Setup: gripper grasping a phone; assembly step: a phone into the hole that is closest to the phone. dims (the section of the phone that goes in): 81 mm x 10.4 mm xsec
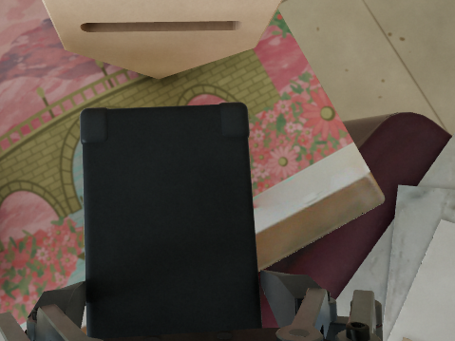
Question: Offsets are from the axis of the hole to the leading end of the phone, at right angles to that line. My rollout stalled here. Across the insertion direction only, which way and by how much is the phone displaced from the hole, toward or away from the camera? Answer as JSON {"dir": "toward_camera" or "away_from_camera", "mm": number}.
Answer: {"dir": "toward_camera", "mm": 4}
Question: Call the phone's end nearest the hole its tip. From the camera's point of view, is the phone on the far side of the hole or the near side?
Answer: The near side
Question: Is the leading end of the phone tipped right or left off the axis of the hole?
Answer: left
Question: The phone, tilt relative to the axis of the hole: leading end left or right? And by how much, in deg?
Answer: left, 2°
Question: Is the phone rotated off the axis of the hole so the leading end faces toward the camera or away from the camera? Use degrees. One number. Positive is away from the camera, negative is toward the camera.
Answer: 0
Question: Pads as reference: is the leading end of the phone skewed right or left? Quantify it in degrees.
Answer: right, 1°
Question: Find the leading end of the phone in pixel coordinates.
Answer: (163, 105)
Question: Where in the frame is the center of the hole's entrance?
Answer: (161, 26)
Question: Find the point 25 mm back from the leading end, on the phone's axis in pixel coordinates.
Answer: (165, 156)
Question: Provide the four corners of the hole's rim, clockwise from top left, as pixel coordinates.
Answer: (78, 22), (245, 20), (240, 30), (81, 32)
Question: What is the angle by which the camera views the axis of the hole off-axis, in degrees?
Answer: 66°
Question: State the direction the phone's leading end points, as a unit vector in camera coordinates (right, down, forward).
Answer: [-0.05, -0.99, 0.15]
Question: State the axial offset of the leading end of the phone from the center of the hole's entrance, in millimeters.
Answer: 42 mm
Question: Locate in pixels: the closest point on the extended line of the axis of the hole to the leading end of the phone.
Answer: (163, 107)
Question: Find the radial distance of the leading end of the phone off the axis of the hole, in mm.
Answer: 4 mm
